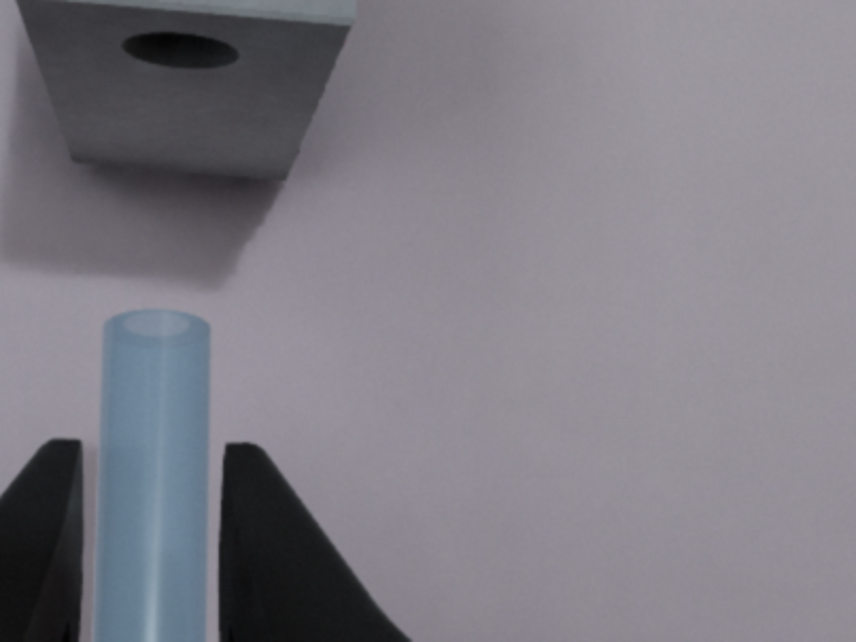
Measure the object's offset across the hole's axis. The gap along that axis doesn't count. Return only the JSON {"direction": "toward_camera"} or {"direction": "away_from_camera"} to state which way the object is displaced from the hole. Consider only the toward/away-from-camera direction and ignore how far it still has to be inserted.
{"direction": "away_from_camera"}
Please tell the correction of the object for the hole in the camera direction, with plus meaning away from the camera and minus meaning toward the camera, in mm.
-6.7 mm
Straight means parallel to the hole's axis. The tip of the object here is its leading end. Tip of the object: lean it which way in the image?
Right
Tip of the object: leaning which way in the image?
Left
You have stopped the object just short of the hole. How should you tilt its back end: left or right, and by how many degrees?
Left, 4°
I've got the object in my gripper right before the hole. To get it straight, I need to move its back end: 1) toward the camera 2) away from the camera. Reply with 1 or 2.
2
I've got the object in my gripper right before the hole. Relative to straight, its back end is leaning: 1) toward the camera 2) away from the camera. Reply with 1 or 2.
1
